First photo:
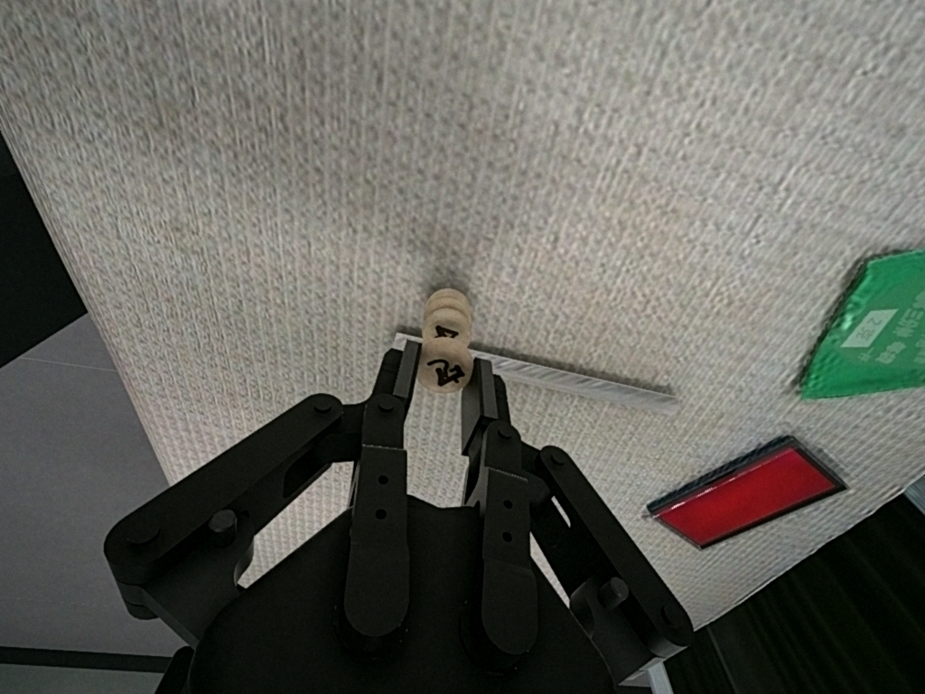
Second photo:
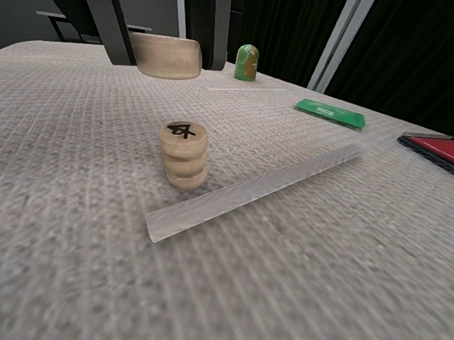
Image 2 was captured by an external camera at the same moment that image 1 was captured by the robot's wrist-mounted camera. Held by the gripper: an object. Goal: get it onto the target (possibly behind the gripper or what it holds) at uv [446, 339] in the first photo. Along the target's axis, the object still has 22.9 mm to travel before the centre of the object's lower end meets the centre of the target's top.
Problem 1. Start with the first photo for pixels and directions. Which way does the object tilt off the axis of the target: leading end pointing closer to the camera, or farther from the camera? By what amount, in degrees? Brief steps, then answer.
If it were straight, the object would be seen about 37° from end-on
It's seen about 36° from end-on
Its rear end leans 37 - 36 = 1° closer to the camera, so its leading end points farther from the camera
Final answer: 1° farther

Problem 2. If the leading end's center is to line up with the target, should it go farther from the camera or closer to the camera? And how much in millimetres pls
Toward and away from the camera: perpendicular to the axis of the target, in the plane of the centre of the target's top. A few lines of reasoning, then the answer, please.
The first photo: leading end at x=444, y=358, target at x=446, y=339
The second photo: leading end at x=171, y=74, target at x=183, y=130
Let g be the gap along the axis, d the offset away from the first photo's camera, and s the offset to the right in the first photo
s ≈ -0.1 mm
In the first photo it looks 8.4 mm out along the axis: 0.57 g + 0.82 d = 8.4
In the second photo it looks 22.6 mm out along the axis: 0.88 g - 0.44 d + 0.18 s = 22.6
Solving: g = 22.9 mm, d = -5.7 mm
Final answer: 5.7 mm farther

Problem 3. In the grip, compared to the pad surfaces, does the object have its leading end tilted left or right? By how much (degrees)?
0°

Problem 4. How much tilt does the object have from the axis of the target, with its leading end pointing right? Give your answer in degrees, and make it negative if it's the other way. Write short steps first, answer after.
Leading end at x=444, y=358
10 mm back along its center line: x=443, y=372
If it were straight, that would be at x=443, y=372
The difference has a component of 0.1 px left
At about 2.38 px/mm, that's 0.1 / 2.38 = 0.0 mm
Its rear end leans asin(0.0 / 10) = 0° that way
Final answer: 0
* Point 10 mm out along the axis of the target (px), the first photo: x=445, y=351
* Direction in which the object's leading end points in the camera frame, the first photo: [0.01, -0.57, 0.82]
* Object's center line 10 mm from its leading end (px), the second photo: x=166, y=41
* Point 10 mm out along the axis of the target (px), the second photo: x=181, y=110
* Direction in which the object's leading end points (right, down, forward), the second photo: [-0.10, 0.72, 0.68]
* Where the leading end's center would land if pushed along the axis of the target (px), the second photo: x=178, y=125
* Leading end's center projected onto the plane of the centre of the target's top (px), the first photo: x=446, y=329
